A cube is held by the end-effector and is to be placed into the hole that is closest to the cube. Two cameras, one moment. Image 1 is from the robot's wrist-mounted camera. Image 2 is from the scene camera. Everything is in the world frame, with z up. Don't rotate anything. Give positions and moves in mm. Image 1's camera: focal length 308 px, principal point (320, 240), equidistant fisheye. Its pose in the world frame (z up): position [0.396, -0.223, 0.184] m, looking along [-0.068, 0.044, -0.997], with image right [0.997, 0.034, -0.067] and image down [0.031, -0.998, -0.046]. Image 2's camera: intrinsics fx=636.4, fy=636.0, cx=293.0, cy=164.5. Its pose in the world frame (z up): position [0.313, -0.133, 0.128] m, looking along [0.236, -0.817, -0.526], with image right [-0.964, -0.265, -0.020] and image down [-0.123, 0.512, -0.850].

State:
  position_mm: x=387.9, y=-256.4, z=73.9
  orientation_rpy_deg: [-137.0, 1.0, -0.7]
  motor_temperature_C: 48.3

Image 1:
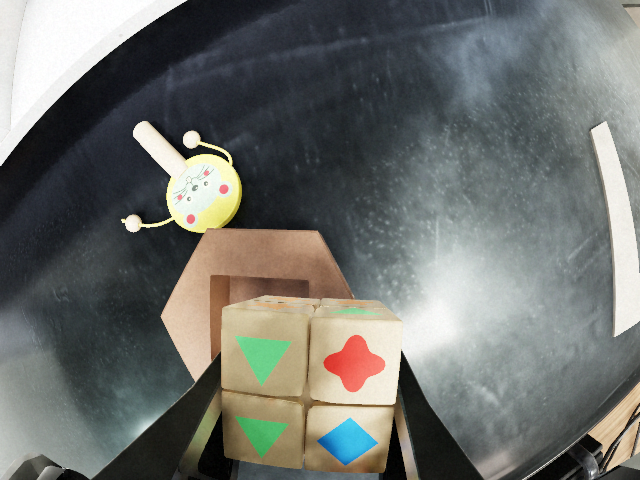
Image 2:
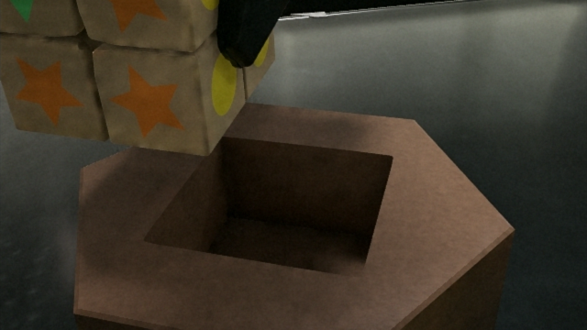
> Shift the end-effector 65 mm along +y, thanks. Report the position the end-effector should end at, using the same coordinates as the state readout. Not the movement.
x=387.9, y=-191.4, z=73.9
